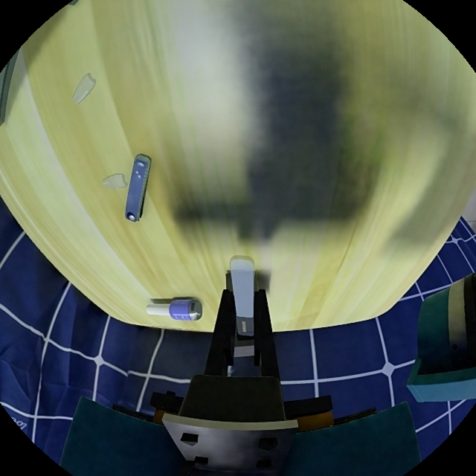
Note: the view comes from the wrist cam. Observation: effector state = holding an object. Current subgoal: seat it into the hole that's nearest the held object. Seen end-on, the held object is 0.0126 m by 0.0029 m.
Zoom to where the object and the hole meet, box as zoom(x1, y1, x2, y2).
zoom(180, 270, 280, 370)
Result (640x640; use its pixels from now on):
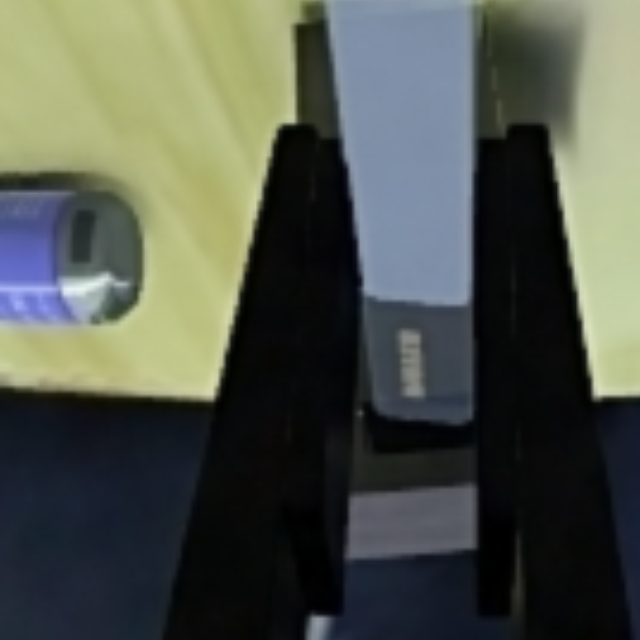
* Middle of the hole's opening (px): [427, 423]
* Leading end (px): [424, 411]
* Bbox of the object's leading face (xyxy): [375, 397, 473, 425]
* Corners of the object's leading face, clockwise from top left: [379, 397], [473, 406], [471, 425], [375, 415]
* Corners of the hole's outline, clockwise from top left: [360, 402], [490, 390], [496, 443], [363, 456]
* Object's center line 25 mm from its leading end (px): [419, 322]
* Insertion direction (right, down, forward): [0.07, 0.70, 0.71]
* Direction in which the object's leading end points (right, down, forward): [0.05, 0.79, 0.61]
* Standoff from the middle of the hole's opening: 5.1 mm
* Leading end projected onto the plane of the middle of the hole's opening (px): [426, 422]
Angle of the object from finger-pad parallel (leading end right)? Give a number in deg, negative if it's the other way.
0.0
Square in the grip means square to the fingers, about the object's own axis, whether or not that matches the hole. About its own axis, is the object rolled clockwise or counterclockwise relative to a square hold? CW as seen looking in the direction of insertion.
Clockwise
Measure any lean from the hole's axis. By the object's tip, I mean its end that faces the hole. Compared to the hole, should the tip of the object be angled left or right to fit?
Right.
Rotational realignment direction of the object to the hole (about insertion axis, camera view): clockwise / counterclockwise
counterclockwise
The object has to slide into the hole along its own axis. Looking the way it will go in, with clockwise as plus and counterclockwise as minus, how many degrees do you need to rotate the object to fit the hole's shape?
-12.1°
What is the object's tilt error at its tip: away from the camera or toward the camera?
The tip is off by 7.3° toward the camera.
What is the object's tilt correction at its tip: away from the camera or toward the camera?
The tip needs 7.3° away from the camera.
